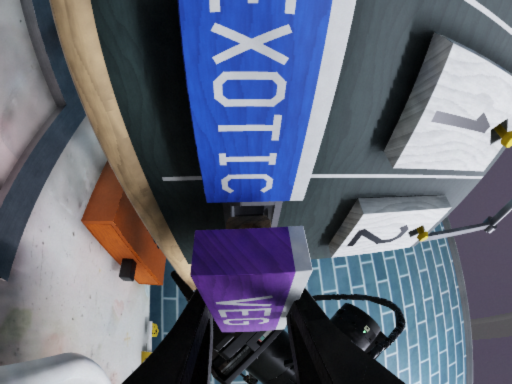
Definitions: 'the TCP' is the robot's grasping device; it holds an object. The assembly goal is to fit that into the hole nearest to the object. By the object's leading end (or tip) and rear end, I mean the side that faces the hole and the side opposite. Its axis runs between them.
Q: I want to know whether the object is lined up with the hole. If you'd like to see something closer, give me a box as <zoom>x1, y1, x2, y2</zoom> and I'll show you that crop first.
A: <zoom>120, 160, 320, 360</zoom>
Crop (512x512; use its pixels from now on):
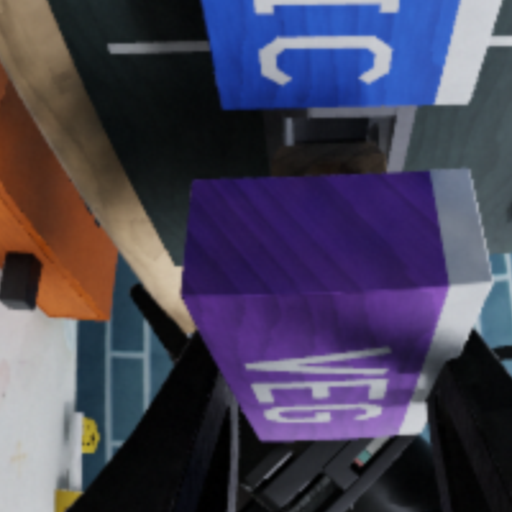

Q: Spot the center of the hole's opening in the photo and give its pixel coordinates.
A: [336, 174]

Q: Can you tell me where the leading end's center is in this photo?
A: [329, 205]

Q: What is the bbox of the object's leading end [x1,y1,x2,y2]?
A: [278, 138, 377, 256]

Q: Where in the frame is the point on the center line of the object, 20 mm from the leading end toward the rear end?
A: [334, 302]

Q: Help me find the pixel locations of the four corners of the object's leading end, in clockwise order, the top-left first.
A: [278, 142], [377, 138], [369, 253], [293, 256]

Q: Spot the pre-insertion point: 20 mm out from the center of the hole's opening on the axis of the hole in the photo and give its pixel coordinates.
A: [341, 262]

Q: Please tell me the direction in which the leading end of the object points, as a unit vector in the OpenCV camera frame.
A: [-0.06, -0.71, 0.71]

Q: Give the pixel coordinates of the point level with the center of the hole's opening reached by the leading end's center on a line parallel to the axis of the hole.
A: [327, 148]

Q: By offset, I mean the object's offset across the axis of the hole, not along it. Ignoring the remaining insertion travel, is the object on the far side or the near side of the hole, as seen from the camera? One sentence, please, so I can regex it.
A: It is on the near side.

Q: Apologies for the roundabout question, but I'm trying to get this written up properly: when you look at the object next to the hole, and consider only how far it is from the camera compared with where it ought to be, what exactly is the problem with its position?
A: It's too close to the camera

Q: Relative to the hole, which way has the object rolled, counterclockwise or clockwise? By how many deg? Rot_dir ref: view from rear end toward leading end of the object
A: 2° counterclockwise

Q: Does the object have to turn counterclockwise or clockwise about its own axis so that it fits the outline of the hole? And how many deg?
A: 2° clockwise

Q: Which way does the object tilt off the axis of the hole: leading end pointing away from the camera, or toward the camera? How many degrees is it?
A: 7° away

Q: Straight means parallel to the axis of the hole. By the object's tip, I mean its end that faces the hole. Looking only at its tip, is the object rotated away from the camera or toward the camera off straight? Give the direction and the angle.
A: Away from the camera, 7°

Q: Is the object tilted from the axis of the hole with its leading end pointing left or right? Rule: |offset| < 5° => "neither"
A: neither
